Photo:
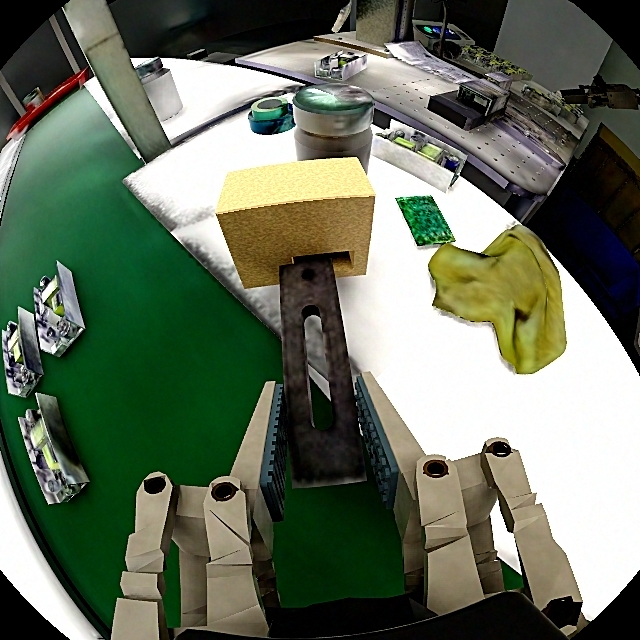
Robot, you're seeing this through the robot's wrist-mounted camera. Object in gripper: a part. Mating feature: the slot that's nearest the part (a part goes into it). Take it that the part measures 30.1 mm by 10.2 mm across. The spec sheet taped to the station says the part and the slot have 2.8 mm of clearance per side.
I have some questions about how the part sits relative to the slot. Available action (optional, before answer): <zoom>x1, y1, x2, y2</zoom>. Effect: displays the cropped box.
<zoom>160, 170, 450, 460</zoom>
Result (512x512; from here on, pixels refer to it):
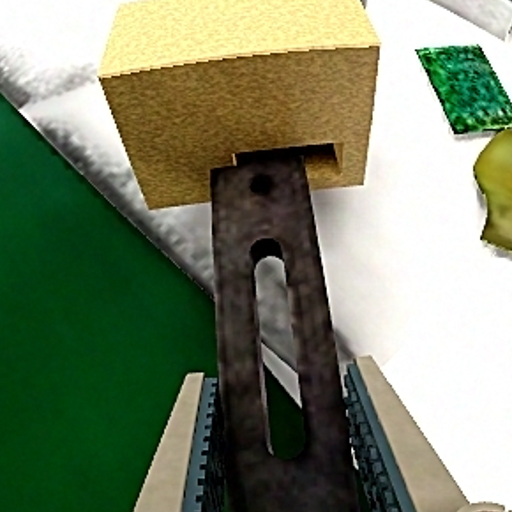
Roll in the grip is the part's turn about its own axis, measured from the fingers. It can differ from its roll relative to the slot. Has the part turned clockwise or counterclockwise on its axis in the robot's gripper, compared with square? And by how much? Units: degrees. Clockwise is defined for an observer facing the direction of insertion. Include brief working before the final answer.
Across its leading end, its midline runs from [213, 179] to [304, 165]
Square in the fingers, that would run from [213, 176] to [304, 167]
So it's rolled about 5° counterclockwise
Answer: counterclockwise, 5°
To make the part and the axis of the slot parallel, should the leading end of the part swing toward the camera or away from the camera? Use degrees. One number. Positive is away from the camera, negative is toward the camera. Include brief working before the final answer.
If it were straight, the part would be seen about 47° from end-on
It's seen about 49° from end-on
Its rear end leans 49 - 47 = 2° away from the camera, so its leading end points toward the camera
Answer: 2
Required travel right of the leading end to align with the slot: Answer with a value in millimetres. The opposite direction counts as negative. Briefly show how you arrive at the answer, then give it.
Leading end at [258, 171], slot at [288, 164]
Gap along the axis ≈ 1.6 mm
Pushed straight in, it lands at [258, 168]
Its miss has a component of 31.0 px left
Scale that way ≈ 3.04 px/mm
Offset = 31.0 / 3.04 = 10.2 mm
Answer: 10.2
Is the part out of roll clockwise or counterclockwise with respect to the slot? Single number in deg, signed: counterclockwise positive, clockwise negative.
4
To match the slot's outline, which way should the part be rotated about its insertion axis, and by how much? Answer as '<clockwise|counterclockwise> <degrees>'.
clockwise 4
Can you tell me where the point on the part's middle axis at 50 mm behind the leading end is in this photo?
[273, 310]
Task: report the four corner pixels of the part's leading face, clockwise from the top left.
[210, 169], [303, 154], [305, 175], [216, 188]
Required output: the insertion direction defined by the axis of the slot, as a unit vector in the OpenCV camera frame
[-0.11, -0.84, 0.53]
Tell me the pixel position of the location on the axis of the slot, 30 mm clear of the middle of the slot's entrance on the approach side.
[301, 238]
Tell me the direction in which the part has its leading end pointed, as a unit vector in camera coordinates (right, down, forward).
[-0.10, -0.86, 0.50]
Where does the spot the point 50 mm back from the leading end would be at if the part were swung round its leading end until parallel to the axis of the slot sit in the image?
[274, 308]
